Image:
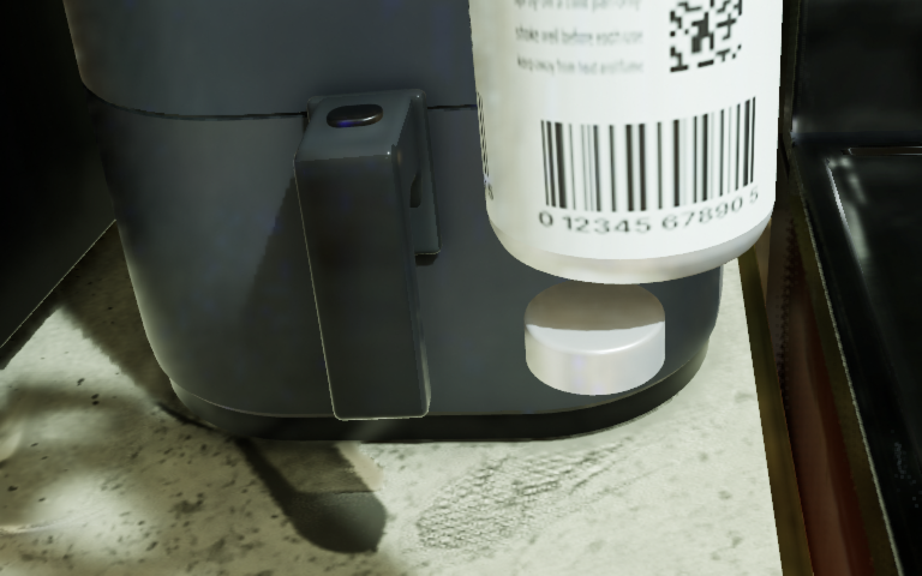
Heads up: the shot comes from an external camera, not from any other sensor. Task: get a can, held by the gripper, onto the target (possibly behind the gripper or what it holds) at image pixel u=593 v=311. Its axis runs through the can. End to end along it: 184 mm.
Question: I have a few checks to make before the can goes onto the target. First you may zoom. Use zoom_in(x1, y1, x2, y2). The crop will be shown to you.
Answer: zoom_in(270, 0, 800, 530)
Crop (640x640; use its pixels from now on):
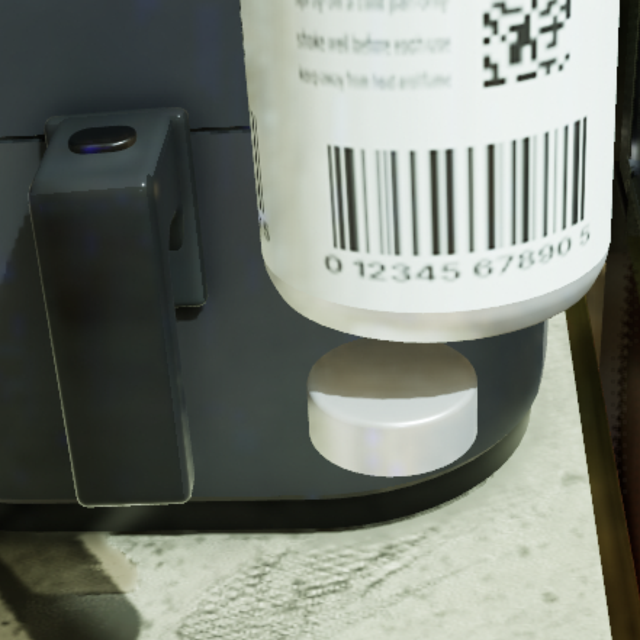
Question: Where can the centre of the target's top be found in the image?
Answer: (391, 375)
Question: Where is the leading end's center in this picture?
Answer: (433, 269)
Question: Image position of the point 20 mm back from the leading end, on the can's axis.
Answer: (430, 148)
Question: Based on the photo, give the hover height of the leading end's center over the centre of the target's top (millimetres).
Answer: 11.2
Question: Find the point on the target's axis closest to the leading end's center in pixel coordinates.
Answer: (389, 312)
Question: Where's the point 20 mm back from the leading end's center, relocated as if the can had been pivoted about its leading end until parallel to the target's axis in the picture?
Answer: (432, 151)
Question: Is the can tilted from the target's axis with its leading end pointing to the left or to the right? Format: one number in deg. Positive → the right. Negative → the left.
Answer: 1
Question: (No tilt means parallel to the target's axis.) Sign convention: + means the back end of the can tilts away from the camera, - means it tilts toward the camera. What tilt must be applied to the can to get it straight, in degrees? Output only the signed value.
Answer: -3
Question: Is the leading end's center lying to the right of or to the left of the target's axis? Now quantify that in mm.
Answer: 6.7 mm right
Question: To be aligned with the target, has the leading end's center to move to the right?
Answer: no
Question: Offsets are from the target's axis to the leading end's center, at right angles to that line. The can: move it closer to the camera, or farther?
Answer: Closer
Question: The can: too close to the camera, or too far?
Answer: Too far
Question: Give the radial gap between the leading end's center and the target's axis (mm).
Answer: 14.8
